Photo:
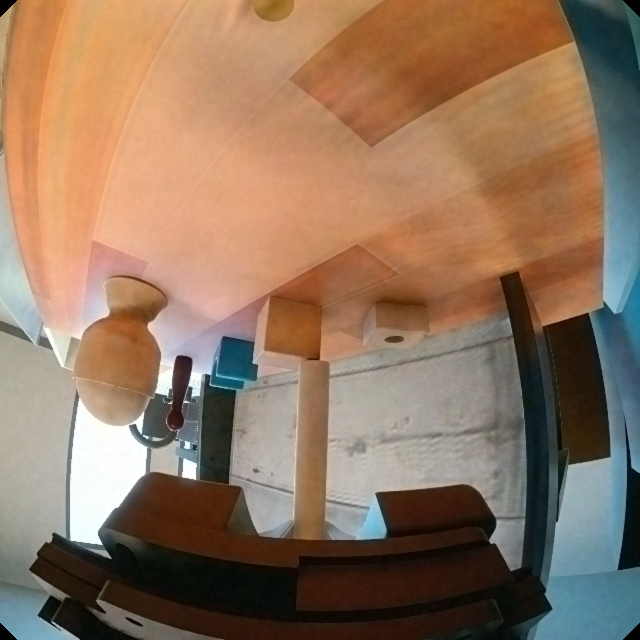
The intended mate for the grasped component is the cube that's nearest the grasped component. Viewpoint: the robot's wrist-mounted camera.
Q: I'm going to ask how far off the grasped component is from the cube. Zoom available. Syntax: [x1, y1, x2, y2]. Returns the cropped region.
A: [220, 270, 450, 500]
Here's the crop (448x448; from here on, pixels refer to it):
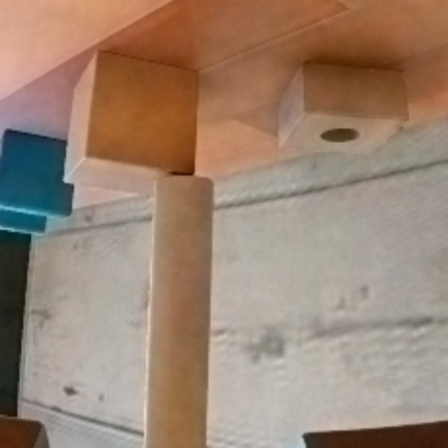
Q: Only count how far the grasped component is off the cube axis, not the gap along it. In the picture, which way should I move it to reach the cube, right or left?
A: left
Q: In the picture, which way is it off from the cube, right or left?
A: right
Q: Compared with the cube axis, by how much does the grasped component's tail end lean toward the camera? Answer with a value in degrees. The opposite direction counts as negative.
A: -4
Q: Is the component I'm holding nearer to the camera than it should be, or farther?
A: It's nearer than it should be.
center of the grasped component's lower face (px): [184, 180]
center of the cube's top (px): [125, 179]
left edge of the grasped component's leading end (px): [154, 179]
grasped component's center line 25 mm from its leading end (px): [181, 277]
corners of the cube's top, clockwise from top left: [84, 157], [196, 175], [158, 197], [62, 182]
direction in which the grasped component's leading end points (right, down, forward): [0.02, -0.94, 0.34]
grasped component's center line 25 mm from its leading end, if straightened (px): [180, 276]
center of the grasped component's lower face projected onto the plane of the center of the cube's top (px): [184, 177]
